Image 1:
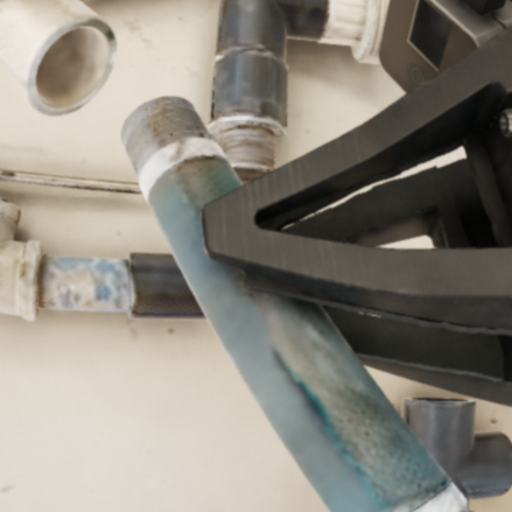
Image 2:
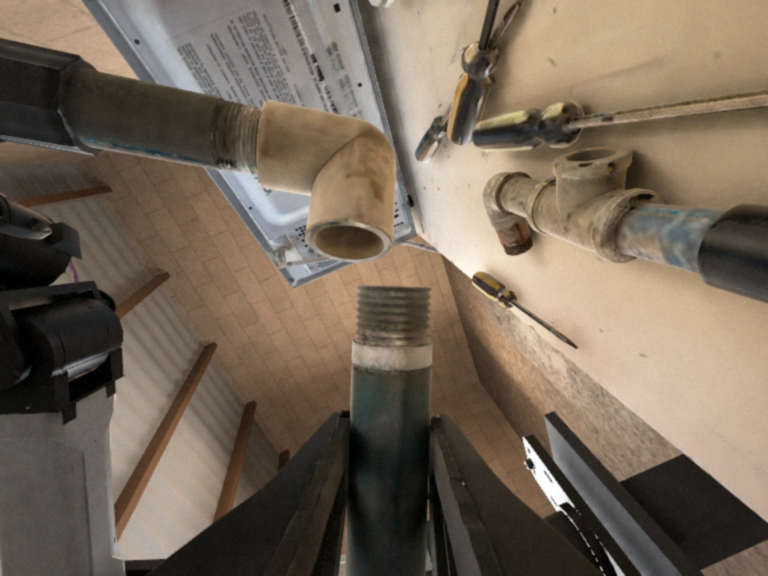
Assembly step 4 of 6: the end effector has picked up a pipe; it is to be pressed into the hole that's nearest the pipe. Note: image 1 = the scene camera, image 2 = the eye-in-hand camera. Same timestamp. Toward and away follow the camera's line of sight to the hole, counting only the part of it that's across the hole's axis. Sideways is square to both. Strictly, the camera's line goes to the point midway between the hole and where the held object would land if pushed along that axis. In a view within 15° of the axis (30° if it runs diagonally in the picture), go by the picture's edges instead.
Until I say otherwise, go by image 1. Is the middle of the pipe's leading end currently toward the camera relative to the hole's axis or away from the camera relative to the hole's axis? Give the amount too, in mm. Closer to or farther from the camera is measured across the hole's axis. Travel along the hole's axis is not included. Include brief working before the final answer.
Image 1: leading end at [158, 125], hole at [73, 68]
Image 2: leading end at [393, 286], hole at [349, 244]
Let g be the gap along the axis, d the offset away from image 1's camera, and s the offset downward in image 1
s ≈ -2.9 mm
In image 1 it looks 24.7 mm out along the axis: 0.75 g + 0.66 d + 0.01 s = 24.7
In image 2 it looks 9.9 mm out along the axis: 0.88 g - 0.26 d + 0.39 s = 9.9
Solving: g = 17.7 mm, d = 17.4 mm
Final answer: 17.4 mm away

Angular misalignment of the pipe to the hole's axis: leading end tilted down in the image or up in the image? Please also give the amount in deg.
19 deg up

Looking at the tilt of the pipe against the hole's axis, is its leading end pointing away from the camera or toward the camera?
Away
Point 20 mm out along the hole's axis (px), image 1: [125, 113]
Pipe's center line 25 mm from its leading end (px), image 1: [199, 203]
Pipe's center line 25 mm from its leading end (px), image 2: [391, 380]
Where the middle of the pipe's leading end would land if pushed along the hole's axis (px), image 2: [396, 228]
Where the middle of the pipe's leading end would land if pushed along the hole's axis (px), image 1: [114, 88]

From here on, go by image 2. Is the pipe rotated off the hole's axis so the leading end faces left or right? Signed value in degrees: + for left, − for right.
2

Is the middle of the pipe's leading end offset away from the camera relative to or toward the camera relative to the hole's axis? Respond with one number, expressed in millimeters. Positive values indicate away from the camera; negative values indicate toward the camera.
-11.1
